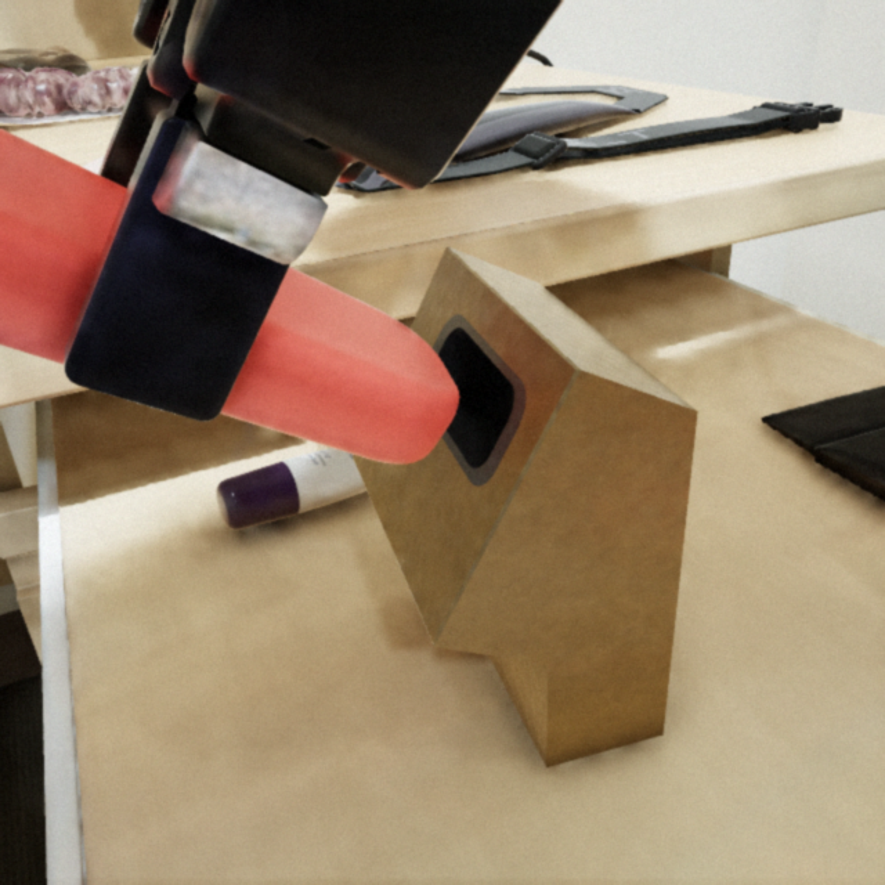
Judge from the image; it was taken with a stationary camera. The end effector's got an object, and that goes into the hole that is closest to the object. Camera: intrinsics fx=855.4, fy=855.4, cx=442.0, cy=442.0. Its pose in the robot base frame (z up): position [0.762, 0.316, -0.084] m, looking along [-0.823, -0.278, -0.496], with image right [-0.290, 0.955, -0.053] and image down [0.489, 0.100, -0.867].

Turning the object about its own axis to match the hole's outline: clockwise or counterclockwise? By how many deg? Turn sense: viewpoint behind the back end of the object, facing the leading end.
Counterclockwise, 6°

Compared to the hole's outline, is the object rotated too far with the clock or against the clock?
with

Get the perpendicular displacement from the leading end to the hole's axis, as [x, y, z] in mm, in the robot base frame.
[-3.4, -0.6, 2.7]

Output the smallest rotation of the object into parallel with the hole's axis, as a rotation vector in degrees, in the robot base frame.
[5, 2, -3]

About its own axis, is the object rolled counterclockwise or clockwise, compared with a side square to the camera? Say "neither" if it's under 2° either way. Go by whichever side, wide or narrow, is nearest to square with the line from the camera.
Clockwise

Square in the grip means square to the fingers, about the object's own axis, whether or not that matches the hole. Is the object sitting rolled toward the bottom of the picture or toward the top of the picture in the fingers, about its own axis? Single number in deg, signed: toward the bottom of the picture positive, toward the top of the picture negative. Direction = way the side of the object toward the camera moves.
5

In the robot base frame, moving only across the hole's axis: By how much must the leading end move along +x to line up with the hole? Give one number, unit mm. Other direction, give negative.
-3.4

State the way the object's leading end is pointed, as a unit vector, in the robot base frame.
[-0.51, 0.65, -0.56]

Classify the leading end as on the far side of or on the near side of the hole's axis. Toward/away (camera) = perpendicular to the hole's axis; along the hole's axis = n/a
Near side

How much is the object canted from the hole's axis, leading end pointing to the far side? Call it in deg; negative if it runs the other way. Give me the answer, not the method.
5
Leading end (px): (434, 403)
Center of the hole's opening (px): (465, 392)
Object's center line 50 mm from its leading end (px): (188, 305)
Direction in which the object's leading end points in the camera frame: [0.80, 0.30, 0.52]
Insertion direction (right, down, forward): [0.86, 0.24, 0.44]

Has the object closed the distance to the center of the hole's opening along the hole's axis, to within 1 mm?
No
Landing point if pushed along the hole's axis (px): (463, 412)
